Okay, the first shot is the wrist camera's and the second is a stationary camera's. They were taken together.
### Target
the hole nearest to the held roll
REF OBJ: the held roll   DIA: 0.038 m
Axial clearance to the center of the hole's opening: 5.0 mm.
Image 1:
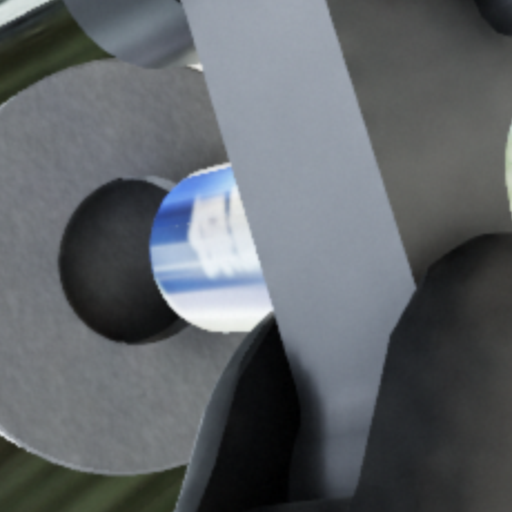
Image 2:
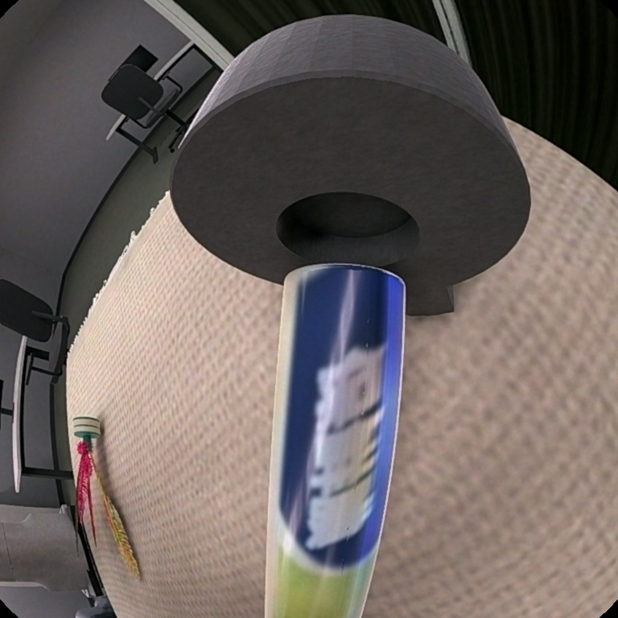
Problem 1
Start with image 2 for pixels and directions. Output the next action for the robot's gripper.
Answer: Swing the held roll's back end 7° closer to the camera, pivoting on its leading end. Move the held roll 18.0 mm closer to the camera. Then push it straight in.
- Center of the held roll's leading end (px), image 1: [221, 248]
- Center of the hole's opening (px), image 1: [141, 258]
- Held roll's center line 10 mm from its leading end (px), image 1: [241, 245]
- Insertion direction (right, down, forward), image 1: [-0.42, 0.19, 0.89]
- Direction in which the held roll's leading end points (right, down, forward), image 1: [-0.53, 0.22, 0.82]
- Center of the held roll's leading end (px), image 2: [345, 280]
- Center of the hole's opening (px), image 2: [347, 238]
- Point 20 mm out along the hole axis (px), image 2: [342, 309]
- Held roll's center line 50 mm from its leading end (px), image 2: [333, 439]
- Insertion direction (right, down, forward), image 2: [0.11, -0.95, 0.28]
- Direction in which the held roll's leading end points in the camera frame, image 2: [0.07, -0.98, 0.16]
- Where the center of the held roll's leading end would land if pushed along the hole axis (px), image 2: [346, 266]
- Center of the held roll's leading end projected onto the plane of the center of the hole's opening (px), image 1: [213, 249]
